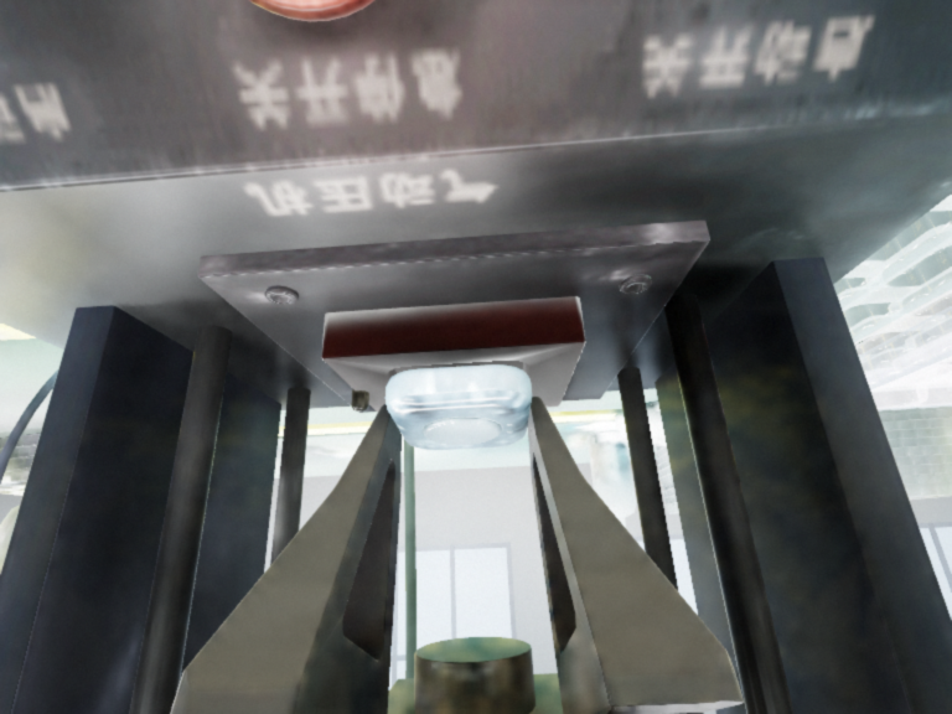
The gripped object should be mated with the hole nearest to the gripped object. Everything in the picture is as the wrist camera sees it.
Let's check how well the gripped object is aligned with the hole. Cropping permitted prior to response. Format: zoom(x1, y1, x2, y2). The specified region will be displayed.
zoom(300, 100, 740, 540)
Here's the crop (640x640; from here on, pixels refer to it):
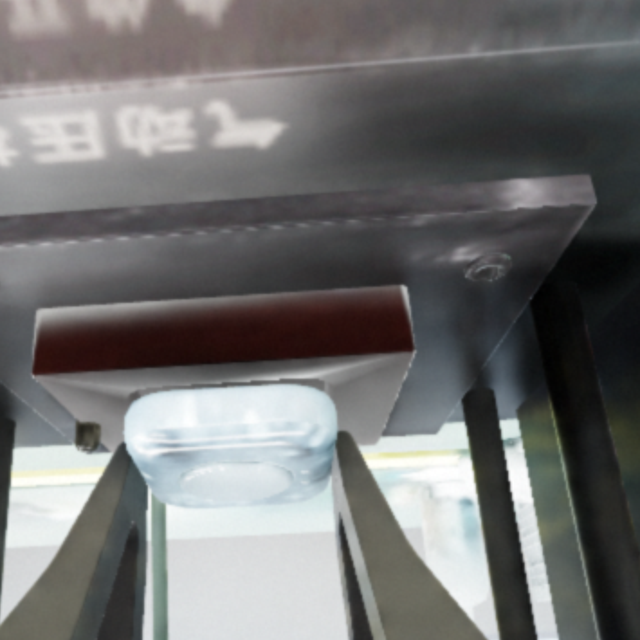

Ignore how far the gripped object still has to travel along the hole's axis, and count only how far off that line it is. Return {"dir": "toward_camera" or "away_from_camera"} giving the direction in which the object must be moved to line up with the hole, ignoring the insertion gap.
{"dir": "away_from_camera"}

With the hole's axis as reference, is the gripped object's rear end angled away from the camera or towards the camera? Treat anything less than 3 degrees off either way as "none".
Towards

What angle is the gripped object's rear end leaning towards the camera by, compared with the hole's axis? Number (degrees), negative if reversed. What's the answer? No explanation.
7
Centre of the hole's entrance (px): [236, 417]
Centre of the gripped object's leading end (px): [235, 431]
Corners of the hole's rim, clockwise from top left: [119, 389], [335, 376], [326, 438], [162, 447]
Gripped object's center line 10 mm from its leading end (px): [236, 479]
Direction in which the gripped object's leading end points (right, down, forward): [-0.04, -0.89, 0.46]
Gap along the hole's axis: 13.5 mm
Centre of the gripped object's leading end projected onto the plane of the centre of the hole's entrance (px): [233, 370]
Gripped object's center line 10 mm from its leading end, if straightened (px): [236, 480]
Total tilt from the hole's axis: 7 degrees
